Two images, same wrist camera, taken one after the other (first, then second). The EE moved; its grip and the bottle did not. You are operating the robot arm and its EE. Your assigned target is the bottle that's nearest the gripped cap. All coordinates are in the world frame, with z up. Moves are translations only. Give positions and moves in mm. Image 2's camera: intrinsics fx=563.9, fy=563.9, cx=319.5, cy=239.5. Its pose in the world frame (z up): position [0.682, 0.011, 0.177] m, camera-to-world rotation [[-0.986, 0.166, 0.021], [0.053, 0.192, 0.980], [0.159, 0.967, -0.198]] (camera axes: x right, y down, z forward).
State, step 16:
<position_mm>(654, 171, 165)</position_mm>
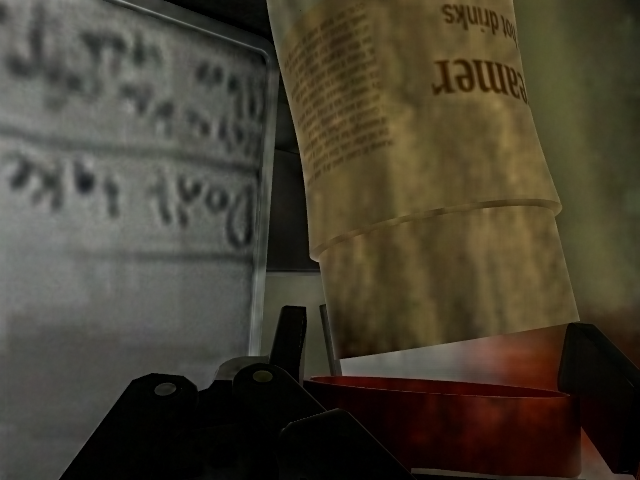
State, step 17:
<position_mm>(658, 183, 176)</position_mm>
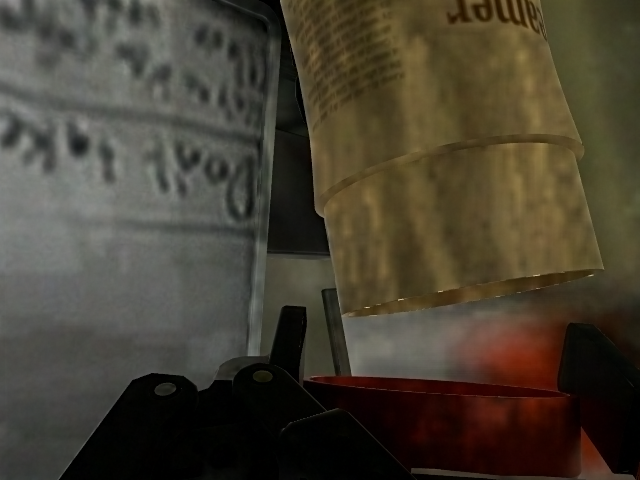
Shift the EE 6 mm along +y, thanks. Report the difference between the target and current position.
(0, 6, 0)
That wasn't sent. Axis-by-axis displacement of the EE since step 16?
(4, 12, 11)
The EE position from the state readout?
(658, 183, 176)
